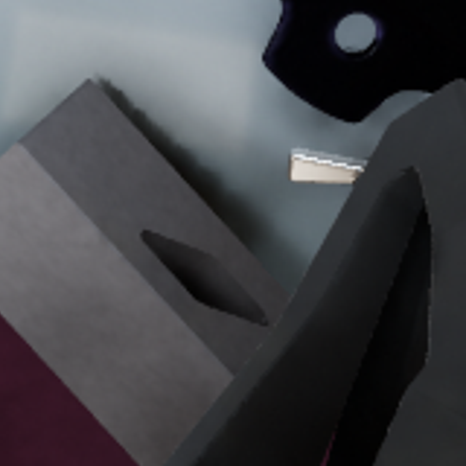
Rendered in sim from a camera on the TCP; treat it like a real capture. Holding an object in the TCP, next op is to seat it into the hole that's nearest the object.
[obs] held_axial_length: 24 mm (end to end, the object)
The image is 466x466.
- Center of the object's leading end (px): [337, 215]
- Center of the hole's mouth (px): [206, 278]
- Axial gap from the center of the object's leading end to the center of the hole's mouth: 27.6 mm
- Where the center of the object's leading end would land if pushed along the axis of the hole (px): [219, 301]
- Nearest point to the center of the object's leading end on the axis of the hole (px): [322, 192]
